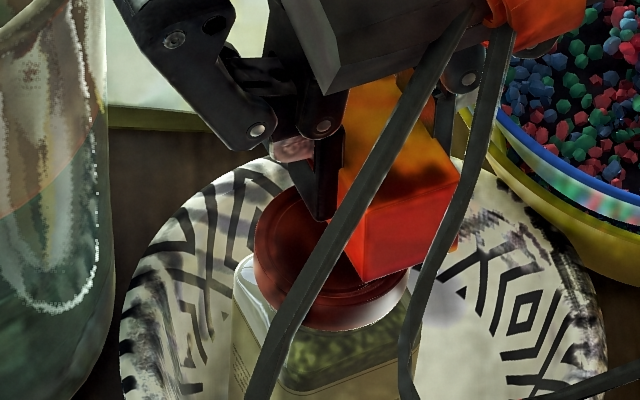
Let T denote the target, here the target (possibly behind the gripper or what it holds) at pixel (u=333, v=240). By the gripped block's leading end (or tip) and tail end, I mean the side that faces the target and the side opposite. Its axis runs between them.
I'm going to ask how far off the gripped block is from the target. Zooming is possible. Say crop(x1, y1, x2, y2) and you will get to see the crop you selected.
crop(190, 60, 510, 380)
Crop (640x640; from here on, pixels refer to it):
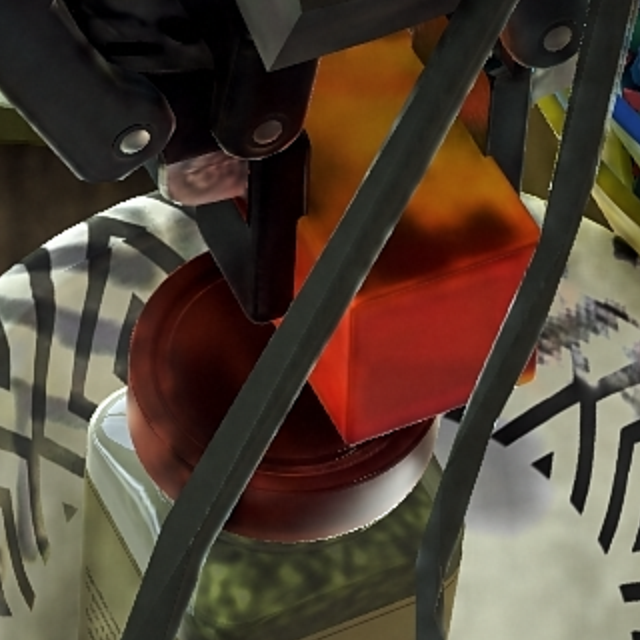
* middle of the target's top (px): [287, 360]
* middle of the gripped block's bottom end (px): [347, 263]
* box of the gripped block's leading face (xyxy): [165, 87, 537, 450]
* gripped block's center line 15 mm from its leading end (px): [351, 190]
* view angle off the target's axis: 35 degrees
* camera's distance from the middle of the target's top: 63.1 cm
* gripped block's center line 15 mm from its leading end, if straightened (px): [356, 197]
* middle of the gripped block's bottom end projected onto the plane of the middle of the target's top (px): [343, 297]
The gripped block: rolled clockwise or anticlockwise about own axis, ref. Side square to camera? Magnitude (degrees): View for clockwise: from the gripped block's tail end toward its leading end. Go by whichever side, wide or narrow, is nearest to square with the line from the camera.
27 degrees anticlockwise
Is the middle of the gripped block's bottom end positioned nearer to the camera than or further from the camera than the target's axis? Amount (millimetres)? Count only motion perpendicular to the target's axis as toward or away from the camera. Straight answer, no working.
12 mm further
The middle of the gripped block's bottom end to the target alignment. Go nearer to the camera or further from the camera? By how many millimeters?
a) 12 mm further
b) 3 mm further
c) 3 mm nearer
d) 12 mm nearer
d
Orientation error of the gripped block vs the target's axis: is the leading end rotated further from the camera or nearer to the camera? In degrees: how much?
4 degrees nearer
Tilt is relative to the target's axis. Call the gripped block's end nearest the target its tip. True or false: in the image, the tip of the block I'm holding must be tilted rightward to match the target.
False
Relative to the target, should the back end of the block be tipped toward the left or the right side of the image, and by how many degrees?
Toward the right side, 3 degrees
